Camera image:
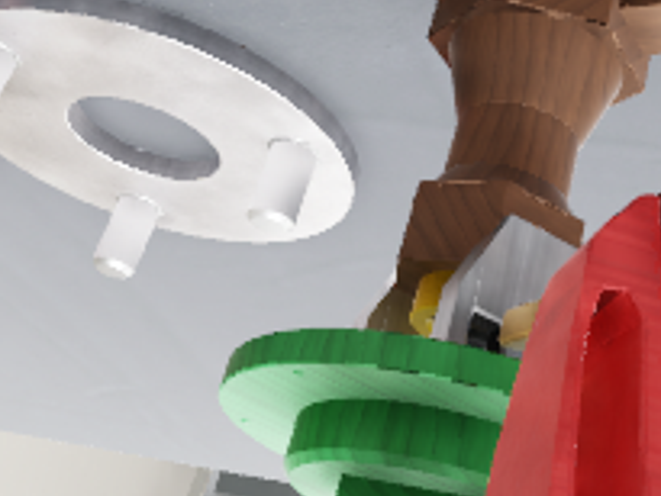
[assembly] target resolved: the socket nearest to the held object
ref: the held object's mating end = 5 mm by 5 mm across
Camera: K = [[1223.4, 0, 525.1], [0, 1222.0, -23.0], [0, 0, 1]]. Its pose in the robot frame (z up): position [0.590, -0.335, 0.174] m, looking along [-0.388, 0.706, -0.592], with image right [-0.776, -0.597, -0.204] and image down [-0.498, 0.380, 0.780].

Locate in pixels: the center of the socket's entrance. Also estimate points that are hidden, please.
(486, 337)
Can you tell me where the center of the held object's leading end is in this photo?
(510, 331)
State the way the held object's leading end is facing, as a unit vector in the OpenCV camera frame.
[-0.32, 0.34, 0.88]
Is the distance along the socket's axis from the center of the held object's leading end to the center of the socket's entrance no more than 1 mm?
No
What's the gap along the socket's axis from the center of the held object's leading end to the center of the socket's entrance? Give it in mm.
5.4 mm
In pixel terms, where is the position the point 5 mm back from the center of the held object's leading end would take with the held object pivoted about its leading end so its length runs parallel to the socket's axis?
(532, 325)
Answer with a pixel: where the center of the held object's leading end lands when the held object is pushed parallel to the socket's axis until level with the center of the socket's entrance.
(489, 337)
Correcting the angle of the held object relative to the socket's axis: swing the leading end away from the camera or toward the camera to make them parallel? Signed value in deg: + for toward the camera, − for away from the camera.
19
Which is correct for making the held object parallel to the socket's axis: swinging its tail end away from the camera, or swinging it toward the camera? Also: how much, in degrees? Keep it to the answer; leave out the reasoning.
Away, 19°
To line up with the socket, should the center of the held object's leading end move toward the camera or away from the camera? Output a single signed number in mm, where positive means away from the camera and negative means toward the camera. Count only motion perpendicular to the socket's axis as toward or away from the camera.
-0.4
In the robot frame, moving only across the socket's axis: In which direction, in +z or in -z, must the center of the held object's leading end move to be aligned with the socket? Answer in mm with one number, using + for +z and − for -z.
0.1
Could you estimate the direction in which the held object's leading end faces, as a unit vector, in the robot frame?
[-0.27, 0.94, -0.19]
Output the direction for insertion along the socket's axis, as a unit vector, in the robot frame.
[0.00, 1.00, 0.00]
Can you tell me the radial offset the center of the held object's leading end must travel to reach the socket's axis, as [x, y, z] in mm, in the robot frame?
[0.4, 0.0, 0.1]
